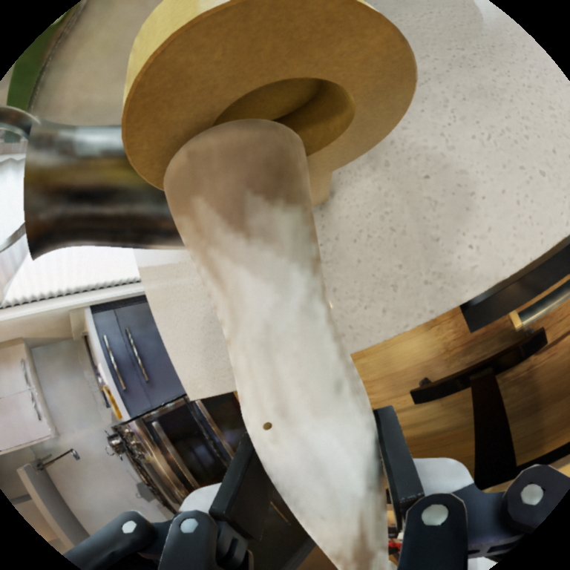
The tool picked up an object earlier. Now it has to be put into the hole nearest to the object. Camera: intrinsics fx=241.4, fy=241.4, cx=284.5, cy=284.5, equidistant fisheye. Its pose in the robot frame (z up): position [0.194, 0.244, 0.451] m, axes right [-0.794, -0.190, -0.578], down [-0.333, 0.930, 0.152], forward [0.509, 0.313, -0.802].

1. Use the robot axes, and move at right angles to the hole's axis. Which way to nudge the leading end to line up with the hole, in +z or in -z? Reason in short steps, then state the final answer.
Move right ≈ 19.1 mm, along [-0.69, -0.48, -0.55]
Move away from the camera ≈ -1.8 mm, along [0.45, 0.31, -0.84]
z: 19.1 × -0.55 + -1.8 × -0.84 = -9.0 mm
So: -z
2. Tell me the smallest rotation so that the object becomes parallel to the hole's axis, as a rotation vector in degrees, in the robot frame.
[2, 1, 1]
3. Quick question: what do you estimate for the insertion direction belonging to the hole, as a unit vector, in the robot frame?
[0.57, -0.82, 0.00]
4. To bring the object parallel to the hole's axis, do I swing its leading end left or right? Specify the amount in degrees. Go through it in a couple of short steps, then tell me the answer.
Leading end at (228, 157)
50 mm back along its center line: (273, 304)
If it were straight, that would be at (271, 305)
The difference has a component of 1.5 px right
At about 3.44 px/mm, that's 1.5 / 3.44 = 0.4 mm
Its rear end leans asin(0.4 / 50) = 0° that way
So: 0°
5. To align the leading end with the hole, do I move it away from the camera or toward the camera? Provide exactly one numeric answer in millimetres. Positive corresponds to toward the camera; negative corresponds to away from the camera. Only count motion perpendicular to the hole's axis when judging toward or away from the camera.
1.8
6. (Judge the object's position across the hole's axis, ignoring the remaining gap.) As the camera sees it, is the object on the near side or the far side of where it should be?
the far side
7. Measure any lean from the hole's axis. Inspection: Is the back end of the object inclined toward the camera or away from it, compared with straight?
The back end is inclined 2° away from the camera.
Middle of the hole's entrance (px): (282, 132)
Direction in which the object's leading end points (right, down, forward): [-0.30, -0.95, 0.00]
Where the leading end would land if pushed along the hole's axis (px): (227, 153)
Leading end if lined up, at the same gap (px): (283, 136)
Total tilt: 2°
